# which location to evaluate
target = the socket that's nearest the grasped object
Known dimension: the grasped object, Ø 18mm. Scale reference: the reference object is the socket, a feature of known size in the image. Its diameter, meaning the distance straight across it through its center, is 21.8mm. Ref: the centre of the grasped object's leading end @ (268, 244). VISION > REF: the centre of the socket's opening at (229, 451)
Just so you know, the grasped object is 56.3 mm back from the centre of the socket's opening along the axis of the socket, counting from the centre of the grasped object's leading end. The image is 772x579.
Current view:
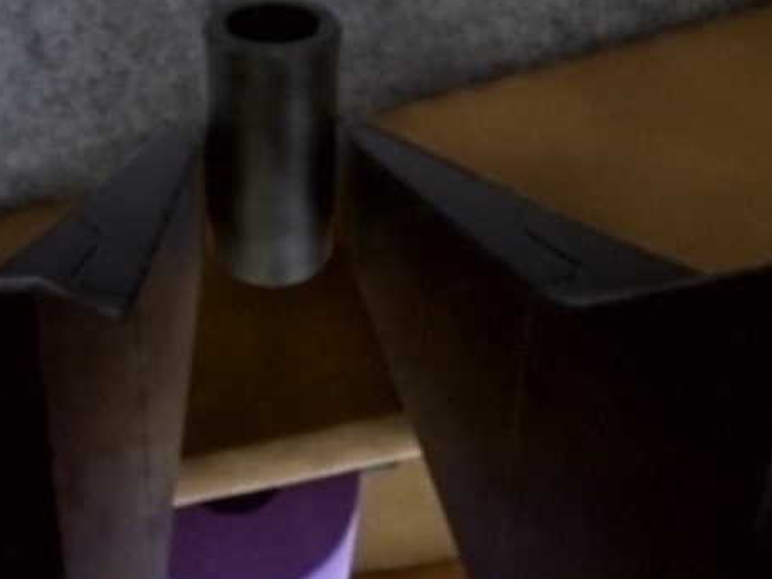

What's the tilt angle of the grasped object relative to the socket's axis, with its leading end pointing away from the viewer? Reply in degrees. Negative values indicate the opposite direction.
-5
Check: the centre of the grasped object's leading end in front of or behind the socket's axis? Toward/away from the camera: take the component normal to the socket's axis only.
In front
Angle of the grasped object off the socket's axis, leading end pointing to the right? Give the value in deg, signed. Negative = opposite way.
1
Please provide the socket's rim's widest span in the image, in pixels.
119
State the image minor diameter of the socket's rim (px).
114
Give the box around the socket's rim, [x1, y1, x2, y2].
[171, 397, 288, 513]
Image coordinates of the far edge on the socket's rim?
(231, 397)
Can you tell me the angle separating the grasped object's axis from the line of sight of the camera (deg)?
49
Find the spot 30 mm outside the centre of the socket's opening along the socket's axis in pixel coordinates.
(230, 346)
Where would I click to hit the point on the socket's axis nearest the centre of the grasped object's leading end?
(230, 232)
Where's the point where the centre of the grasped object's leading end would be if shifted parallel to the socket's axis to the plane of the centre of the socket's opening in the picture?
(259, 464)
